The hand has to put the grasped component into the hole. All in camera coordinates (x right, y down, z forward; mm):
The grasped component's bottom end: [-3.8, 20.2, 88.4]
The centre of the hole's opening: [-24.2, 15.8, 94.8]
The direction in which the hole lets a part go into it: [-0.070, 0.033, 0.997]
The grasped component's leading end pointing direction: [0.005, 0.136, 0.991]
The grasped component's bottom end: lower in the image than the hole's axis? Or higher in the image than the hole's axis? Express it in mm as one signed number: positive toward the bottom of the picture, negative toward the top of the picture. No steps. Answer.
5
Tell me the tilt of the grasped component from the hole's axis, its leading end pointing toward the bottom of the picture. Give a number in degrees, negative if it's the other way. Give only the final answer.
6
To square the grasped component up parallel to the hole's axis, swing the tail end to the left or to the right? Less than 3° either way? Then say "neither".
Right
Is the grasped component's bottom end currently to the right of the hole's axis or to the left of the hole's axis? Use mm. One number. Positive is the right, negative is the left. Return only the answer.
20
